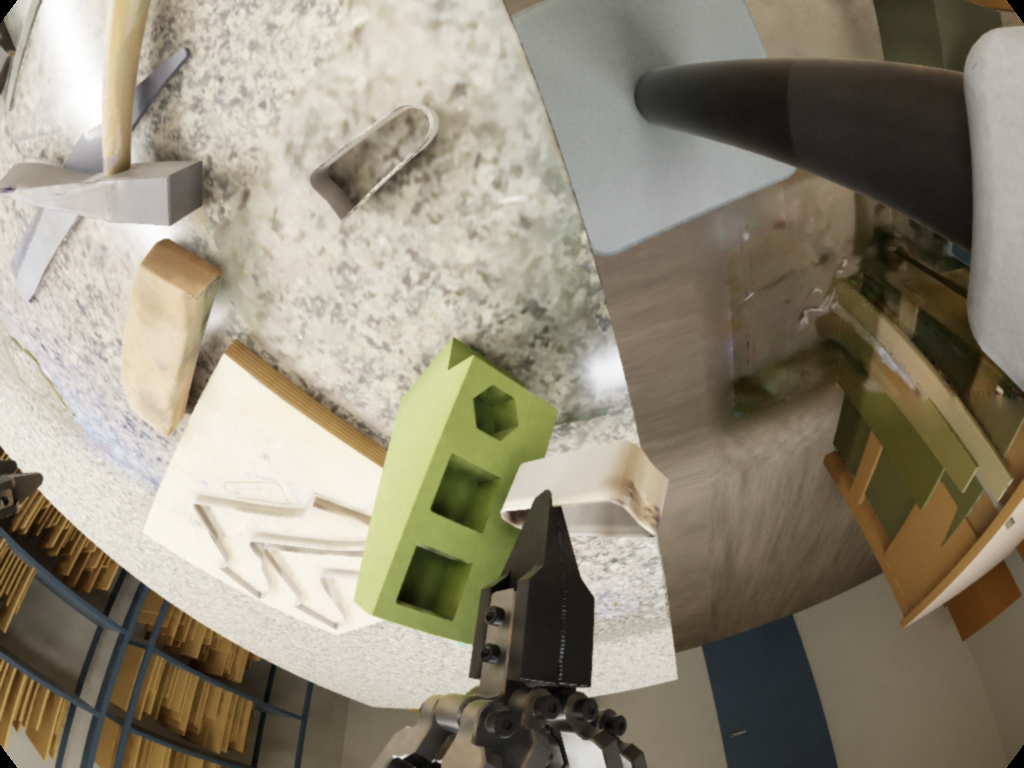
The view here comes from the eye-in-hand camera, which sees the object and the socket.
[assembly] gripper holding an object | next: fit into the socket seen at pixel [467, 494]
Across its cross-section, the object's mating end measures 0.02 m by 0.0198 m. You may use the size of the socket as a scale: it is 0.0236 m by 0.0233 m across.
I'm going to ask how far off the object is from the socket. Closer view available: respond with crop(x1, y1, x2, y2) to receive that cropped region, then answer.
crop(330, 280, 670, 620)
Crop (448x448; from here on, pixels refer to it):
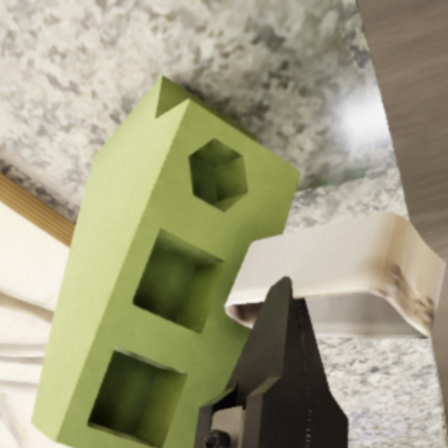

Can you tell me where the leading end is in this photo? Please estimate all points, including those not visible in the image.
(244, 289)

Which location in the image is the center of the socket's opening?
(180, 281)

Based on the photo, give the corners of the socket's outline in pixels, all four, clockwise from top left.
(160, 227), (225, 261), (201, 334), (131, 303)

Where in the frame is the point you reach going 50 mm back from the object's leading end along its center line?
(393, 278)

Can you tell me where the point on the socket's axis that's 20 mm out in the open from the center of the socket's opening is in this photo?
(218, 278)

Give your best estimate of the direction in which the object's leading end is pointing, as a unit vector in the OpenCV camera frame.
[-0.66, 0.23, 0.72]

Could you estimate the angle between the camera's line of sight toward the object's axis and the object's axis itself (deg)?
42°

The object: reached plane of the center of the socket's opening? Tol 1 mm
No

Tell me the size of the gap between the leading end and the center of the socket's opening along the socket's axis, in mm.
9.1 mm

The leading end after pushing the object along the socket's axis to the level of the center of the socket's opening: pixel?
(227, 290)

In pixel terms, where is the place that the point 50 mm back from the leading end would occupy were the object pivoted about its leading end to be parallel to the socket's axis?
(377, 278)

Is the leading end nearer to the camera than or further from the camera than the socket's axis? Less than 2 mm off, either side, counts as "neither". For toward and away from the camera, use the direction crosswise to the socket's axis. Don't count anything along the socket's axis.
Further

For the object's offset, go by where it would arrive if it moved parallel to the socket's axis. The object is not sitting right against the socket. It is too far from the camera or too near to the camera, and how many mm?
Too far from the camera, by 15.5 mm.

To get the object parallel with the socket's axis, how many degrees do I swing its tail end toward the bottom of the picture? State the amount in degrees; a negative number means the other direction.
0

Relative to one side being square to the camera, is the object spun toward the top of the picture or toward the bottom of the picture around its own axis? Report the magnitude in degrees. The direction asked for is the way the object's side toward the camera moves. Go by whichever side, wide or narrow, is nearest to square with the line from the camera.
Up, 32°

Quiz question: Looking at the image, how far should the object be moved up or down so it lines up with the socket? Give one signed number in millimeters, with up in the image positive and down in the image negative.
+3.3 mm

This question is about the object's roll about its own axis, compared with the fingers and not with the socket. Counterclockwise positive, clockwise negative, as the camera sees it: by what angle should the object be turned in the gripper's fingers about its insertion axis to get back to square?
7°

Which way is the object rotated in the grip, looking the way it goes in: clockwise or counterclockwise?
clockwise

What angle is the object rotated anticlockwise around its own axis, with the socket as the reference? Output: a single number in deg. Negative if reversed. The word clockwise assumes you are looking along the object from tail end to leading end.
-7

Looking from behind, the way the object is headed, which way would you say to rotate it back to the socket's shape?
Counterclockwise.

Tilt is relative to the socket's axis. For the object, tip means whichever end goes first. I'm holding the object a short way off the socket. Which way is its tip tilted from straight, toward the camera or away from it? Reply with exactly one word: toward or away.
toward

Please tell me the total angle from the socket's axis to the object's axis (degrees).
7°
